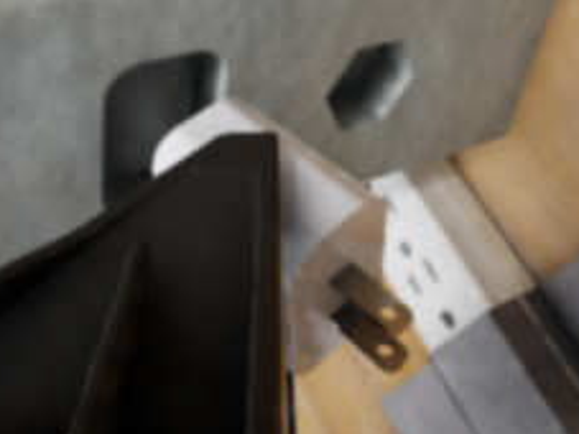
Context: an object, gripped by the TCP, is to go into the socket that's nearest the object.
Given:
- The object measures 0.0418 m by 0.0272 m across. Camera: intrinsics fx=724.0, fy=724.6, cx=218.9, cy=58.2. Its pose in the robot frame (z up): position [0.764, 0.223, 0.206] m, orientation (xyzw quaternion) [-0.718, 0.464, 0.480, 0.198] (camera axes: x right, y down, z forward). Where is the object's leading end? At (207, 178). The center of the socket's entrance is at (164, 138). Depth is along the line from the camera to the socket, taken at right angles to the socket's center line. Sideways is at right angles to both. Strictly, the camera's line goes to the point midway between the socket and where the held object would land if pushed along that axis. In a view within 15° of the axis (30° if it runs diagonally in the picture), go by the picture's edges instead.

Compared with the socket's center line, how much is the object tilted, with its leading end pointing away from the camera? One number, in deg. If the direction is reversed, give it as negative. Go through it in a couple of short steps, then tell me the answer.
If it were straight, the object would be seen about 50° from end-on
It's seen about 55° from end-on
Its tail end leans 55 - 50 = 5° farther from the camera, so its leading end points closer to the camera
Answer: -5
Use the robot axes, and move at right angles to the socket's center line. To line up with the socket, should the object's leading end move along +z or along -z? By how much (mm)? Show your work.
Move right ≈ -2.3 mm, along [0.54, 0.00, -0.84]
Move farther from the camera ≈ -3.1 mm, along [-0.84, 0.00, -0.54]
z: -2.3 × -0.84 + -3.1 × -0.54 = 3.6 mm
Answer: 3.6 mm +z
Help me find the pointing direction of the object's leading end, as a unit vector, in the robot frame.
[-0.02, 0.98, 0.19]
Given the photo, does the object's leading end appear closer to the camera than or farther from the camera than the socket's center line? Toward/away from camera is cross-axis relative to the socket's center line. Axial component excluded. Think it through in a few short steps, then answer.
Leading end at (207, 178), socket at (164, 138)
Gap along the axis ≈ 16.1 mm
Pushed straight in, it lands at (177, 139)
Its miss has a component of 8.8 px farther from the camera
Scale that way ≈ 2.83 px/mm
Offset = 8.8 / 2.83 = 3.1 mm
Answer: Farther
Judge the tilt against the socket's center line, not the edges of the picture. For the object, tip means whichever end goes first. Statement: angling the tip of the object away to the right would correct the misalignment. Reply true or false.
true
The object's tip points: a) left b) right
a
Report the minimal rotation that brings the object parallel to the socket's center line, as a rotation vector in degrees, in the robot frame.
[-11, 0, -1]
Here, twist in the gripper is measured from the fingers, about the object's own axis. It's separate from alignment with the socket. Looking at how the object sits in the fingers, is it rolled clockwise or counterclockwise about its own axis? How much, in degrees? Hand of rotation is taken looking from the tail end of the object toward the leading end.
1 degree clockwise
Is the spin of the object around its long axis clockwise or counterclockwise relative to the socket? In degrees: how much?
13 degrees counterclockwise
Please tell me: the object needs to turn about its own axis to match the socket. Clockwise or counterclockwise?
Clockwise
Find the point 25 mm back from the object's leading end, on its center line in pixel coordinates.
(281, 242)
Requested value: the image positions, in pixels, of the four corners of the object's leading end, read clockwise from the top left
(146, 145), (244, 83), (255, 205), (172, 267)
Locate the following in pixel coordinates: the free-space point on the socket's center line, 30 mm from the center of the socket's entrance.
(223, 217)
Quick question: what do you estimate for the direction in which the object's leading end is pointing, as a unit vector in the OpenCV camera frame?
[-0.64, -0.43, 0.64]
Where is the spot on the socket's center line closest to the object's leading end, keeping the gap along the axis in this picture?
(194, 177)
